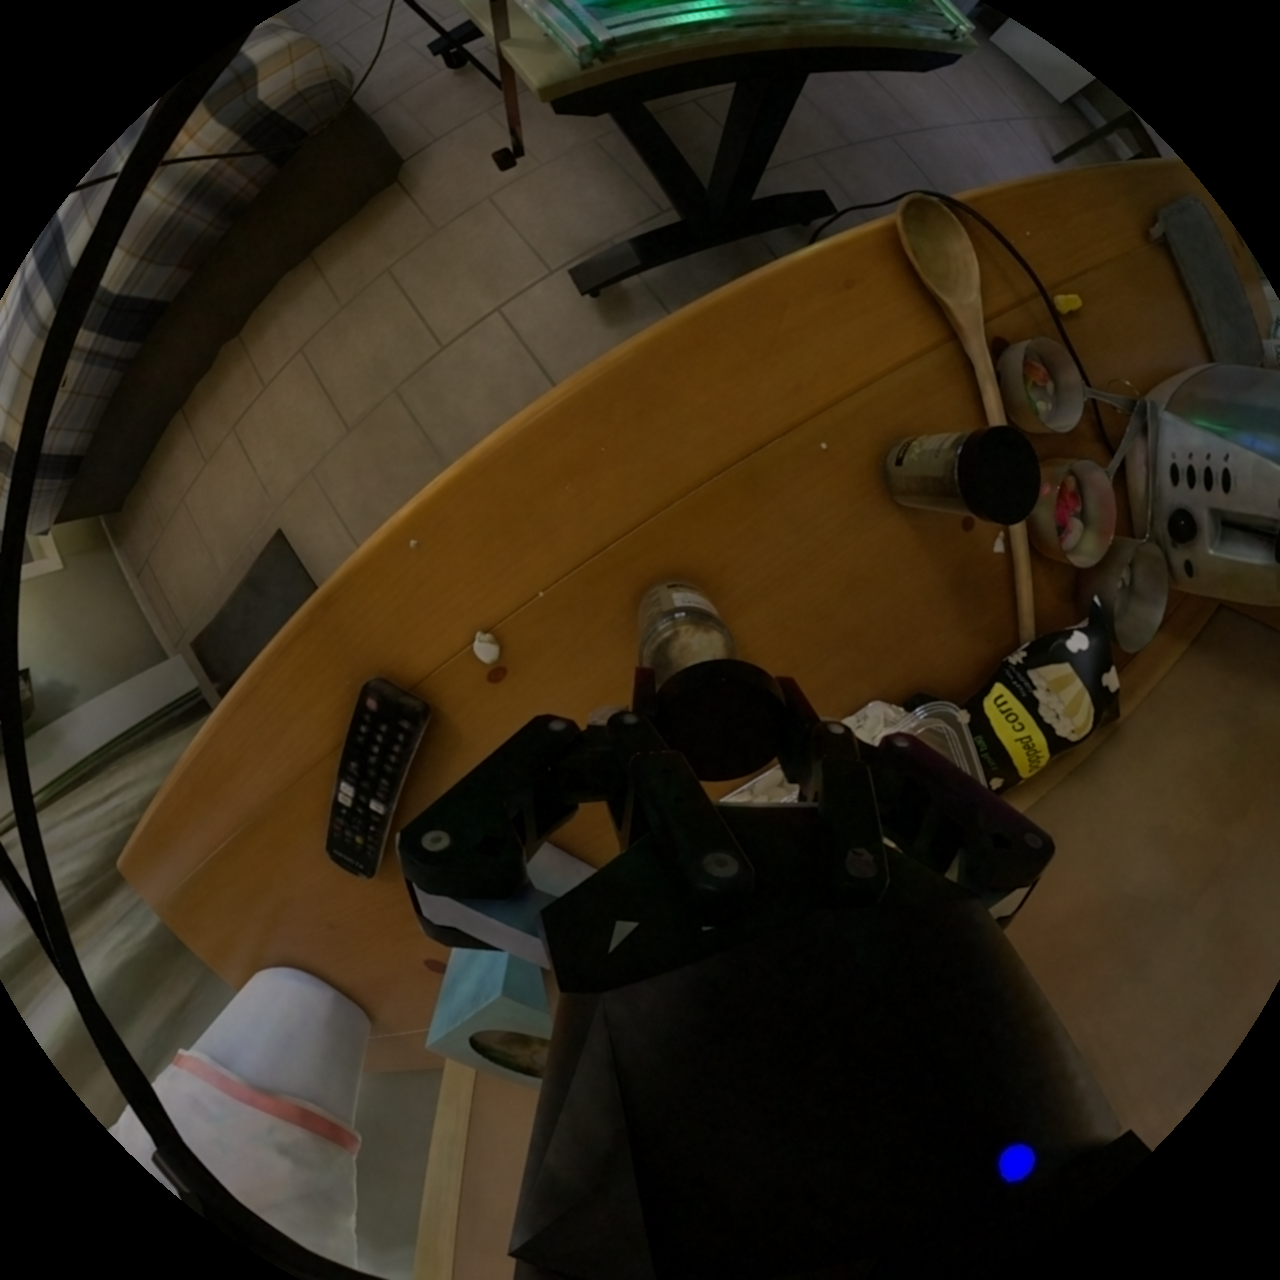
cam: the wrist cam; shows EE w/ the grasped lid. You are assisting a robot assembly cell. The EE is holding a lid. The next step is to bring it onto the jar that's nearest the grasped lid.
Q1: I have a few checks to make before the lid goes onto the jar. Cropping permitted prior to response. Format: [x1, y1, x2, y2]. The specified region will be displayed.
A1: [600, 550, 860, 810]
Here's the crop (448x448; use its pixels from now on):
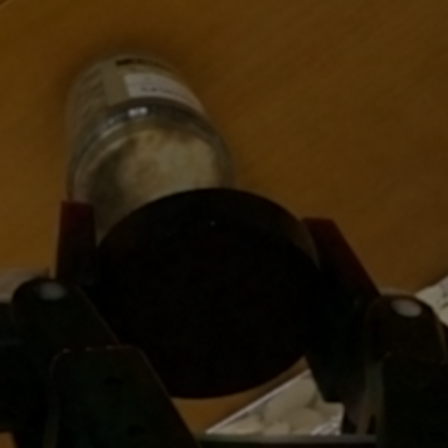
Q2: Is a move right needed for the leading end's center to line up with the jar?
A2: No
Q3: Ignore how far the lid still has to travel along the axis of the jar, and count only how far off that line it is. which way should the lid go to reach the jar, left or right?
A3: left
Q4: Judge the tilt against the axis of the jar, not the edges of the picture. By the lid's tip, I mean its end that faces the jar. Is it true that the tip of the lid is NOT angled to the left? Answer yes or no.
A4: yes
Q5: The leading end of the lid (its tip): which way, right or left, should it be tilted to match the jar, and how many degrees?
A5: Left, 7.2°
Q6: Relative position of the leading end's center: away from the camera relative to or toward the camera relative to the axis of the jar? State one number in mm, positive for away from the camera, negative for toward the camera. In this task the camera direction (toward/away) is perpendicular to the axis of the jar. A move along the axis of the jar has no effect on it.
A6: +4.4
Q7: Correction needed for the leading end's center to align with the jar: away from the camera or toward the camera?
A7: Toward
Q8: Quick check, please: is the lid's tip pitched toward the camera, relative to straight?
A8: Yes
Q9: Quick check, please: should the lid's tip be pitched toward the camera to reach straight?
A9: No
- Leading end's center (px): (203, 281)
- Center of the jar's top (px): (157, 208)
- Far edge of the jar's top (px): (180, 278)
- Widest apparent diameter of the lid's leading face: 232 px
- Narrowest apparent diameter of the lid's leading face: 174 px
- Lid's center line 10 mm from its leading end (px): (208, 318)
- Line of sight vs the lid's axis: 41.5°
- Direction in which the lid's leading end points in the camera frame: [0.03, -0.54, 0.84]
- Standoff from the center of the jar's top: 30.7 mm
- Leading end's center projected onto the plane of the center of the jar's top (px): (181, 220)
